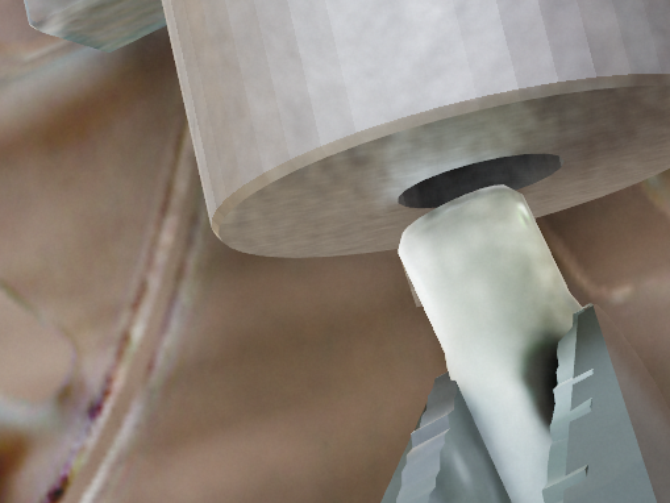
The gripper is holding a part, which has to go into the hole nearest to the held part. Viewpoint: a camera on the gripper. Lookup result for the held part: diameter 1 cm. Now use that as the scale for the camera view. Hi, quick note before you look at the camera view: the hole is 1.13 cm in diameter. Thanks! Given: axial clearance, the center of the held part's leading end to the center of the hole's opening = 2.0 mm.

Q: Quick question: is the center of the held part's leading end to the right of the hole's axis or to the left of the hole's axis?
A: left
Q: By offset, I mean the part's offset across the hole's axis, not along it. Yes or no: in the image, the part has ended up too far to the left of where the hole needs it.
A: Yes
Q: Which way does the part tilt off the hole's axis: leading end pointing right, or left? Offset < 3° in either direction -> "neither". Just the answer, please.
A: left
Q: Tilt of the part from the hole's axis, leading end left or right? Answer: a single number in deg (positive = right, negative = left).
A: -11
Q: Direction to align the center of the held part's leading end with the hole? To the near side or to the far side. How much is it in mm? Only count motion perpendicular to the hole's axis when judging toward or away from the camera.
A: far side, 2.0 mm
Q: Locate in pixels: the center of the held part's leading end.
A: (454, 211)
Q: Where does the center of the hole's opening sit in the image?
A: (481, 182)
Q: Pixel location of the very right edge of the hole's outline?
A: (564, 161)
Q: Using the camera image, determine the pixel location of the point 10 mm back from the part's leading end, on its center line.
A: (520, 350)
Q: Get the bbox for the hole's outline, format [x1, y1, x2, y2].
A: [398, 153, 564, 208]
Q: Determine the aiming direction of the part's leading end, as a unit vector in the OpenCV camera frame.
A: [-0.43, -0.90, 0.12]
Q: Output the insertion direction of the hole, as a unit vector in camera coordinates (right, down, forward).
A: [-0.24, -0.96, 0.13]
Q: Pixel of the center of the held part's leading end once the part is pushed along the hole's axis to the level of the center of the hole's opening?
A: (447, 183)
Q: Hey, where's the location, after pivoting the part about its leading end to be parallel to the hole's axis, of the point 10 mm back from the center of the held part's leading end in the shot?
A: (491, 360)
